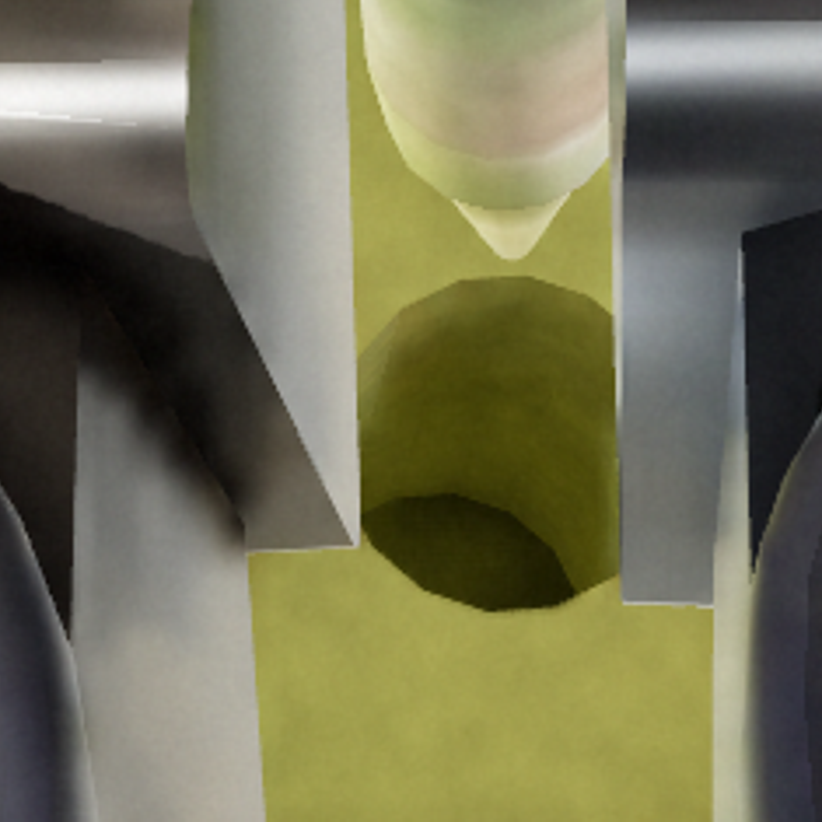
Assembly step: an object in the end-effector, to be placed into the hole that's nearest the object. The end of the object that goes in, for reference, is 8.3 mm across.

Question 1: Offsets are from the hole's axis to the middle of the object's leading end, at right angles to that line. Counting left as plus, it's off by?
2.2 mm
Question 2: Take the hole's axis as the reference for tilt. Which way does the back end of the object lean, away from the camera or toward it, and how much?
Toward the camera, 3 degrees.
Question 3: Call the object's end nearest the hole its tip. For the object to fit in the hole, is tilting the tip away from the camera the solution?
No
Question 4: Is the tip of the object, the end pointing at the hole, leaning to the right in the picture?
Yes
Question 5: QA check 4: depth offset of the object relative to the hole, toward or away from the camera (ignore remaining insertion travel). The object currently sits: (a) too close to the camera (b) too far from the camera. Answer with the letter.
a
